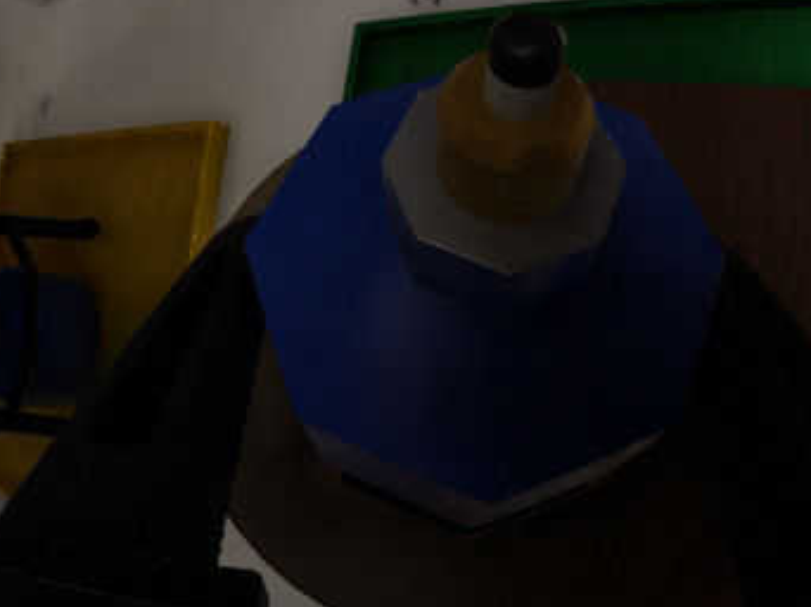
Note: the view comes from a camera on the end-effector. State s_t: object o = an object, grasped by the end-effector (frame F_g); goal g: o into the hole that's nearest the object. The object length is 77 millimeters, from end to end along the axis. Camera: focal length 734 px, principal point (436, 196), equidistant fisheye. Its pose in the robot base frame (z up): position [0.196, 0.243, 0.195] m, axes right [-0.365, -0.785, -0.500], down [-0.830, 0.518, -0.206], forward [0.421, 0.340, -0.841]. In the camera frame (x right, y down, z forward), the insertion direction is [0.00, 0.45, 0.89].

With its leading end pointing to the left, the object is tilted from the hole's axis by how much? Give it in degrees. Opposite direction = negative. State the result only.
0

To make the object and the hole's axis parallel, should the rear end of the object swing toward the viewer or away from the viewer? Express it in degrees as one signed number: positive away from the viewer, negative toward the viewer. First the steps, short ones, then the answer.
If it were straight, the object would be seen about 16° from end-on
It's seen about 21° from end-on
Its rear end leans 21 - 16 = 5° away from the viewer, so its leading end points toward the viewer
Final answer: -5

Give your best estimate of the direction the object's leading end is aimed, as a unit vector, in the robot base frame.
[-0.06, 0.57, -0.82]

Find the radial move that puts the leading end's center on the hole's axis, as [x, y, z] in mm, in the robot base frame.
[-0.6, 0.3, 0.2]

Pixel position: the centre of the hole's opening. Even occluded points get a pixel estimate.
(472, 344)

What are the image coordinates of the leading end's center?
(474, 335)

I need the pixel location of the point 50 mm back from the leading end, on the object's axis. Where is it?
(501, 189)

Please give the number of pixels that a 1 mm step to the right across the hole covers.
5.4

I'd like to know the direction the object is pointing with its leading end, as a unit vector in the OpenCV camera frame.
[-0.02, 0.51, 0.86]

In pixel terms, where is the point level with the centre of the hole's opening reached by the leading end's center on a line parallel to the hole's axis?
(473, 341)
